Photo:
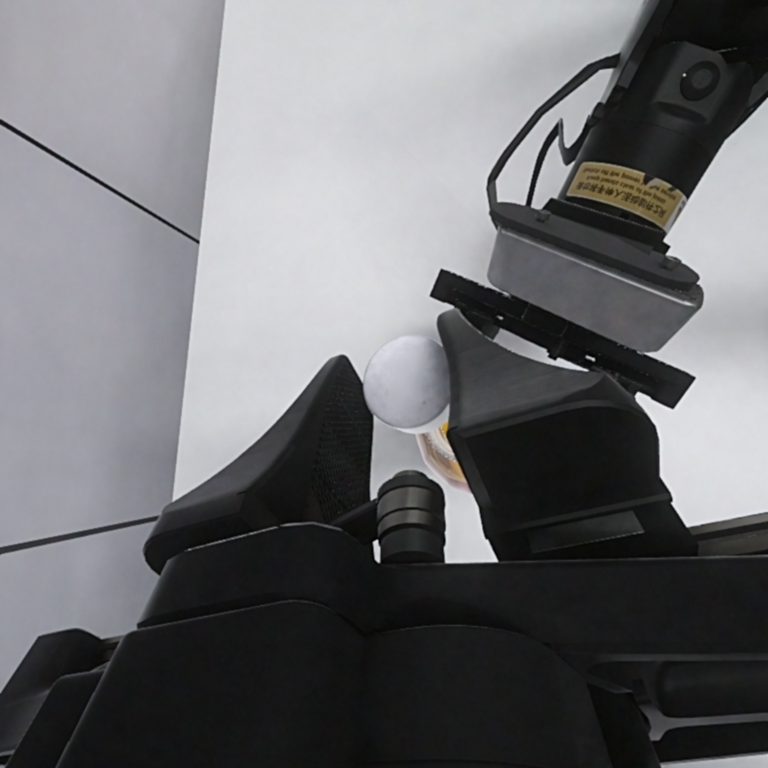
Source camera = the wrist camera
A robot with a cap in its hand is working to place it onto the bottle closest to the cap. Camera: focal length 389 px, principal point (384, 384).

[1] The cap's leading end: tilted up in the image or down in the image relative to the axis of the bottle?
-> Down

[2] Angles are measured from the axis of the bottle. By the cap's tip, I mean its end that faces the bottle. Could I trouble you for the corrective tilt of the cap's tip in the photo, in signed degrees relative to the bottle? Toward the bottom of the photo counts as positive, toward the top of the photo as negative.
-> -6°

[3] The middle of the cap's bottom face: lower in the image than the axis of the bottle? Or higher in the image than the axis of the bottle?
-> Higher

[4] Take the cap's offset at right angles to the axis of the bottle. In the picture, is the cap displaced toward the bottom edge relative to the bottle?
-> No

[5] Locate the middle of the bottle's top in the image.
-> (460, 421)

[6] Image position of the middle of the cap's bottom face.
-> (417, 388)

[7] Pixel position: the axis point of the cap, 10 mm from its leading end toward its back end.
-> (408, 381)

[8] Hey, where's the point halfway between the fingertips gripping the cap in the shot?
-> (401, 357)

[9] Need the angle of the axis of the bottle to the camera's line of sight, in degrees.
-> 9 degrees

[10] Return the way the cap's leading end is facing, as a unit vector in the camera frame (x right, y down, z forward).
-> [0.37, 0.24, 0.90]

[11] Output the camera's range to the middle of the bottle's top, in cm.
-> 13.4 cm

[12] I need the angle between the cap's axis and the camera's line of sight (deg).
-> 22 degrees

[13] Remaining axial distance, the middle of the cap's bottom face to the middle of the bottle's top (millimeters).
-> Can't tell exactly when looking along the axis: roughly 4 to 18 mm. A look from the side would settle it.

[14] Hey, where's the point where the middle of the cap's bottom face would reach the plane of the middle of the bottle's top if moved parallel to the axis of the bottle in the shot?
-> (422, 391)

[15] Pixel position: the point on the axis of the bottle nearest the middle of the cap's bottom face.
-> (456, 420)

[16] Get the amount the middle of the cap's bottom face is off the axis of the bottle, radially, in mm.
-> 16.6 mm
